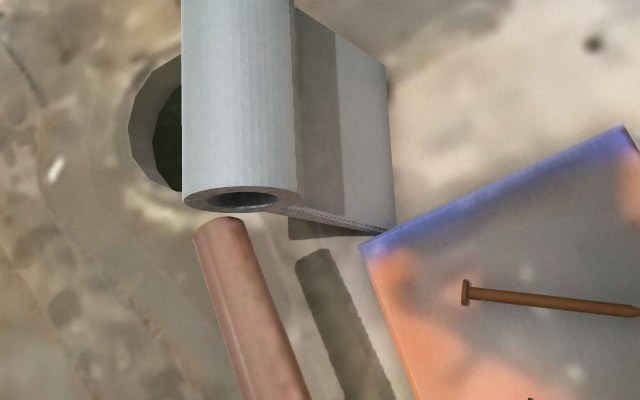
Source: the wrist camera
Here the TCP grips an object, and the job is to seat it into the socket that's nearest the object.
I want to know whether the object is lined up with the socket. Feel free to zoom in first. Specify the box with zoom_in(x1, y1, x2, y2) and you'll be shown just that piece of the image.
zoom_in(70, 140, 330, 400)
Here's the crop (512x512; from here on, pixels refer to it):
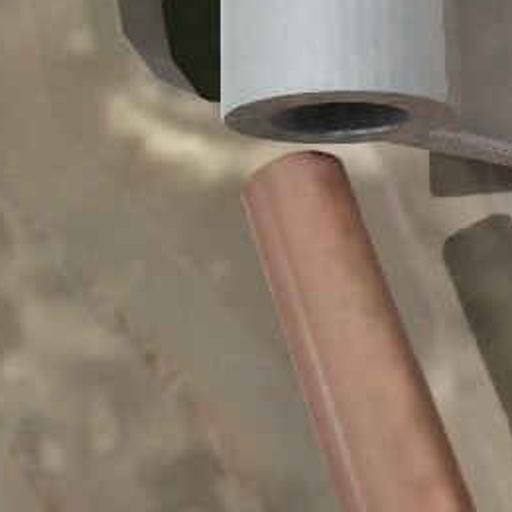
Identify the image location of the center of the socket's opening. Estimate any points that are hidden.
x=340, y=119
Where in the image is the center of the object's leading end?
x=289, y=171
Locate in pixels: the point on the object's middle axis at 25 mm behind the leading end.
x=377, y=422
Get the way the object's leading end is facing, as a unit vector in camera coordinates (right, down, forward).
[-0.36, -0.85, 0.40]
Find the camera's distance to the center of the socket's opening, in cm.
13.5 cm
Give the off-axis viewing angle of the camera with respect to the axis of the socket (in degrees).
77°
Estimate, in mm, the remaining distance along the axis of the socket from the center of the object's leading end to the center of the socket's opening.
4 mm
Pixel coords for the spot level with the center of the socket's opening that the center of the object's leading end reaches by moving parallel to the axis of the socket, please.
x=288, y=127
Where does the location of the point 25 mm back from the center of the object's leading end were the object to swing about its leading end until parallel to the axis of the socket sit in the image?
x=294, y=448
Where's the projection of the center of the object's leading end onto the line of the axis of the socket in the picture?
x=341, y=163
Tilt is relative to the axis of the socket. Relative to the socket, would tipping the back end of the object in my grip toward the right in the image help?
No
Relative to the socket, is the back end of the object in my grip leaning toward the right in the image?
Yes
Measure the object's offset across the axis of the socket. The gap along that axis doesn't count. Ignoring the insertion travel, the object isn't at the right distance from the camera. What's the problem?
It's too far from the camera.
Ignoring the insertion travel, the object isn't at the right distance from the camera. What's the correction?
Bring it closer to the camera.
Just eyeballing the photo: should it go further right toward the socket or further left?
It should go further right.
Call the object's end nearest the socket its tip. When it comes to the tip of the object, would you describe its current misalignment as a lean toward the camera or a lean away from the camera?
Away
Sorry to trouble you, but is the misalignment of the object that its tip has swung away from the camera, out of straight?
Yes
